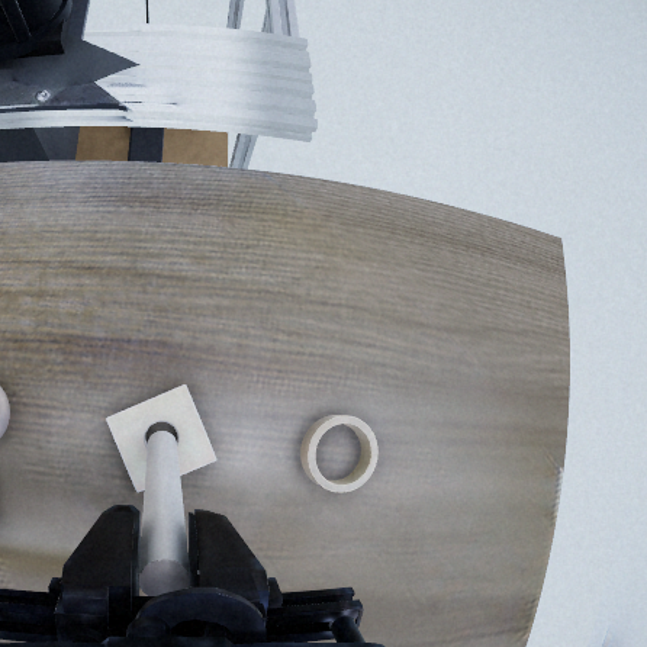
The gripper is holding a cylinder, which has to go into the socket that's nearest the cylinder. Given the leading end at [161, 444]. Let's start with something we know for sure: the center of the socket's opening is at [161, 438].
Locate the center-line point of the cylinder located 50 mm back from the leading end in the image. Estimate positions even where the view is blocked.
[164, 483]

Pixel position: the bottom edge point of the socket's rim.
[161, 454]

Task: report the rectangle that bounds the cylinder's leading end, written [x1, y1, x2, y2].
[147, 430, 176, 458]

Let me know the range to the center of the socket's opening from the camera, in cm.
25.1 cm

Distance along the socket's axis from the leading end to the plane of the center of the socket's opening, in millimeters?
Unclear when looking along the axis: about 0 to 20 mm. A side view would settle it.

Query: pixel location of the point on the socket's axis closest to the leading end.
[161, 438]

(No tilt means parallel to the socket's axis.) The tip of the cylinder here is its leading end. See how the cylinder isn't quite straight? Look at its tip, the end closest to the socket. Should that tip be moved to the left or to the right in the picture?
Right

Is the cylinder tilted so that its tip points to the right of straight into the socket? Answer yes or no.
no

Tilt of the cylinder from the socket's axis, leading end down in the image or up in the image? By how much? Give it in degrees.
up, 14°

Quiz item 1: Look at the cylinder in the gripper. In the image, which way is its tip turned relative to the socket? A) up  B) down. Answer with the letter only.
A

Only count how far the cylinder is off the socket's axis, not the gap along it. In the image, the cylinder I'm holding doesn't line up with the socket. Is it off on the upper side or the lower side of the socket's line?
lower

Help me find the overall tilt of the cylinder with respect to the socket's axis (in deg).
14°
